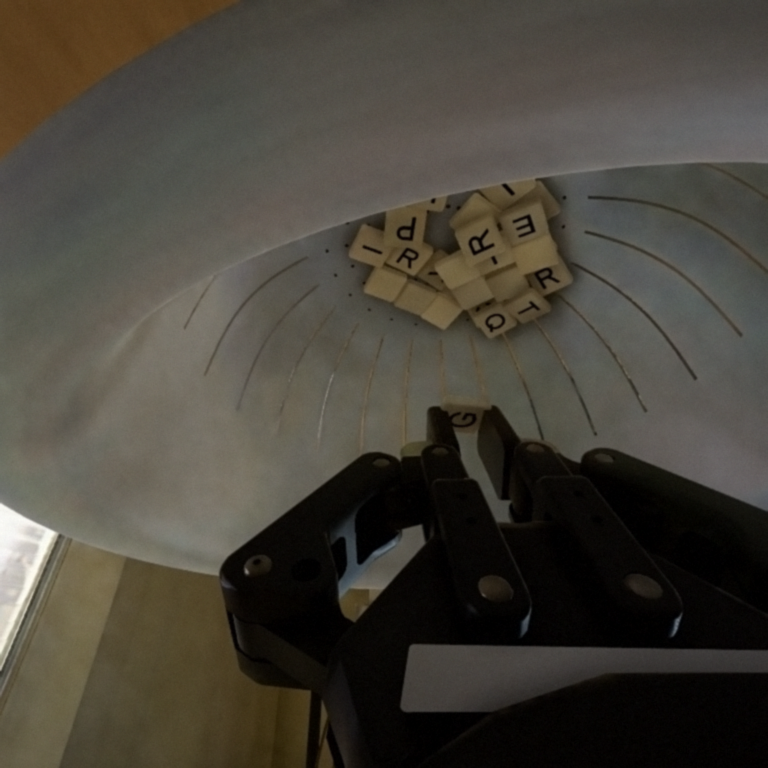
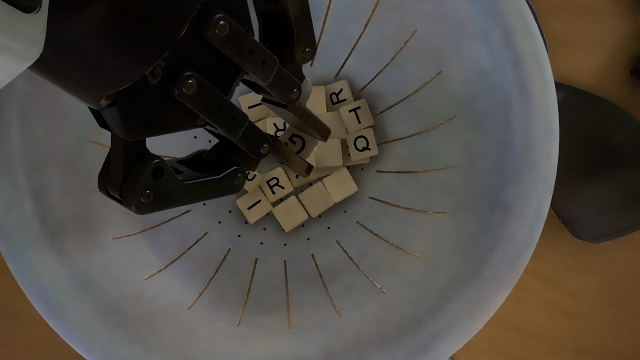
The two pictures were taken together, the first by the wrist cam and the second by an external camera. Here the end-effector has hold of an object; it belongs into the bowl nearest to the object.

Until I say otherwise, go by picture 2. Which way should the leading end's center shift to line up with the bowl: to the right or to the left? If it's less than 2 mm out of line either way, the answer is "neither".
Left
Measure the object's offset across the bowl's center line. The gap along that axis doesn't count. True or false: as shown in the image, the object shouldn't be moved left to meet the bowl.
False
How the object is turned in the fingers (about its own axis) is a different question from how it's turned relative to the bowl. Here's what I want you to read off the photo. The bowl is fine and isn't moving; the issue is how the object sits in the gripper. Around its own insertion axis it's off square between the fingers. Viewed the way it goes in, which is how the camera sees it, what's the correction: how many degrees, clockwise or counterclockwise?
12 degrees counterclockwise
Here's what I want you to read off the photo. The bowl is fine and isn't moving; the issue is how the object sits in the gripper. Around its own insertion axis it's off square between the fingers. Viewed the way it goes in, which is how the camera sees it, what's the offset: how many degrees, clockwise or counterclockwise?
12 degrees clockwise
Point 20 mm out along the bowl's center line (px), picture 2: x=276, y=134
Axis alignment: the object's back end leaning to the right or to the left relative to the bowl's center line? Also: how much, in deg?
5 degrees left
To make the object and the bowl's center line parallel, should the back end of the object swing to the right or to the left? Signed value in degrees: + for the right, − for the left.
5
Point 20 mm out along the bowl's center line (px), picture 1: x=465, y=410
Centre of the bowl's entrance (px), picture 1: x=459, y=368
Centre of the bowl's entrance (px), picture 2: x=277, y=140
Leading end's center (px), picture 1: x=460, y=410
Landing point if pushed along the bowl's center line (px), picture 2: x=295, y=150
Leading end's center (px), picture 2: x=296, y=146
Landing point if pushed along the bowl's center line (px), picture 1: x=457, y=384
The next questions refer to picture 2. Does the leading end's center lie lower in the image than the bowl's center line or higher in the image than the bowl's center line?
Lower
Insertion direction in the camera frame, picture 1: [-0.01, -0.83, 0.56]
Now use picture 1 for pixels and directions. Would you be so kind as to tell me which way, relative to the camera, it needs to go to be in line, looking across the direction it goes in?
Toward the camera
